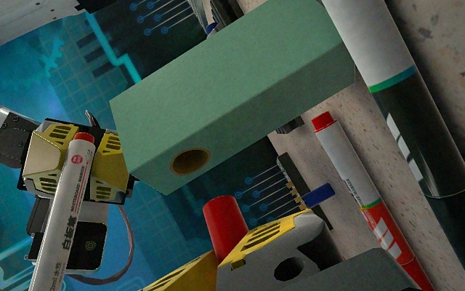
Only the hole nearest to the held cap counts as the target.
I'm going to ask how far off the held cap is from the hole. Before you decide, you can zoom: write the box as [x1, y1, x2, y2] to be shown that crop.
[140, 130, 280, 270]
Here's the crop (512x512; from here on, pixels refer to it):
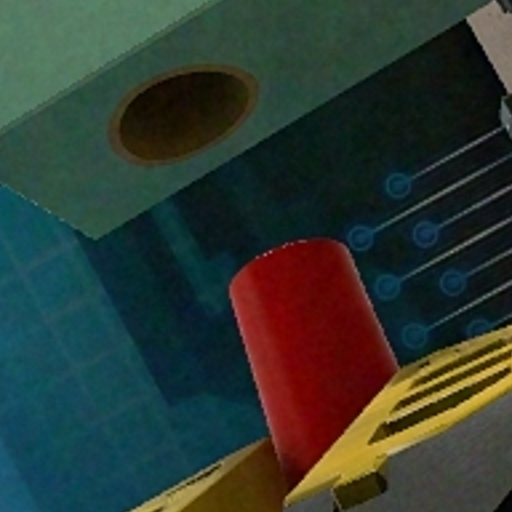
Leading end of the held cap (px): (289, 272)
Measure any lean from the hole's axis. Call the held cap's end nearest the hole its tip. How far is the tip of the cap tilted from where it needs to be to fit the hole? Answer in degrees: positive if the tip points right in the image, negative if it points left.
+4.3°
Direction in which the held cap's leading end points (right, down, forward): [-0.33, -0.75, 0.57]
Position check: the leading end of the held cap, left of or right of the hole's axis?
Right
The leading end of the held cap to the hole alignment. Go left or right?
Left
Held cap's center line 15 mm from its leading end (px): (329, 385)
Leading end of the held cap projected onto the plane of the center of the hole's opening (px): (229, 138)
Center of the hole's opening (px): (183, 115)
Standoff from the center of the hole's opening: 21 mm
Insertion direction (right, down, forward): [-0.40, -0.73, 0.55]
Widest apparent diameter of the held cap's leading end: 126 px
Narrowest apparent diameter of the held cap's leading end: 55 px
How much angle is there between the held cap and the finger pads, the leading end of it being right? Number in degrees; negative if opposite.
-1.3
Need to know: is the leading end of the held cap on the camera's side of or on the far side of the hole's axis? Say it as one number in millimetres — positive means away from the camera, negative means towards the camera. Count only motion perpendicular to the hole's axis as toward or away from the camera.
9
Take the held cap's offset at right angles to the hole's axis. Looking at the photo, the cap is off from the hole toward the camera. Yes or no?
No
